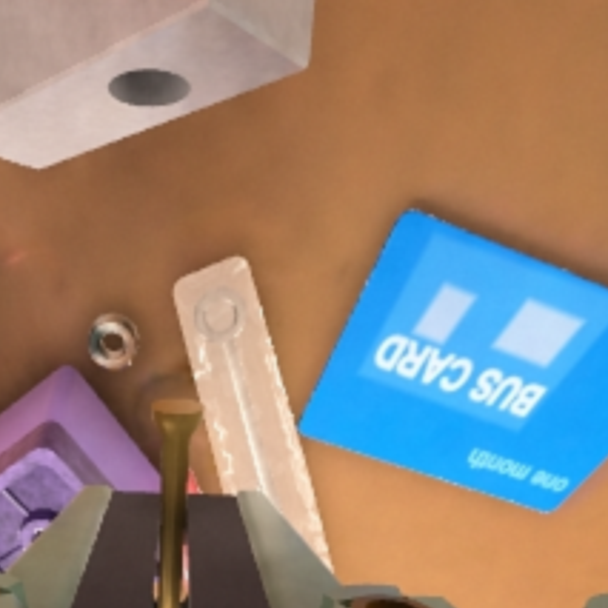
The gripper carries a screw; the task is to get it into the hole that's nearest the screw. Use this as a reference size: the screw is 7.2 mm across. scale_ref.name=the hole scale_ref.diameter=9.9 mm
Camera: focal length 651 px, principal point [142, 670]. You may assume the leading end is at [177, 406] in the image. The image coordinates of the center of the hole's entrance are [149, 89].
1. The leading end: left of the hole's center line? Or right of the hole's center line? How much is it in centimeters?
right, 0.44 cm

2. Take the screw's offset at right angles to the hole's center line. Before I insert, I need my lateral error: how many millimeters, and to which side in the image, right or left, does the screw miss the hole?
4.4 mm, right

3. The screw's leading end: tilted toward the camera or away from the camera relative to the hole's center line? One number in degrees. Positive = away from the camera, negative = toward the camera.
-16

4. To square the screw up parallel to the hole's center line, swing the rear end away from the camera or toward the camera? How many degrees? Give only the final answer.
toward, 16 degrees

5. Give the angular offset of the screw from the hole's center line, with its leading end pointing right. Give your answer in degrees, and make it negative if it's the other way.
1

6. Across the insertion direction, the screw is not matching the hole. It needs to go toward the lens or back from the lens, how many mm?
Back from the lens, 3.1 mm.

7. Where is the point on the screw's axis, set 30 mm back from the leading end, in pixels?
[169, 596]

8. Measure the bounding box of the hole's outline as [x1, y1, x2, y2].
[107, 69, 190, 106]

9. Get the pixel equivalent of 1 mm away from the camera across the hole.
3.8

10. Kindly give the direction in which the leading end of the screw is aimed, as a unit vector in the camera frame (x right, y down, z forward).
[0.01, -0.79, -0.61]

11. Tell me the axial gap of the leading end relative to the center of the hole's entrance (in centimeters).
3.51 cm

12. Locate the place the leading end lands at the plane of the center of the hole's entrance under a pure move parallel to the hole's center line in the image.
[187, 77]
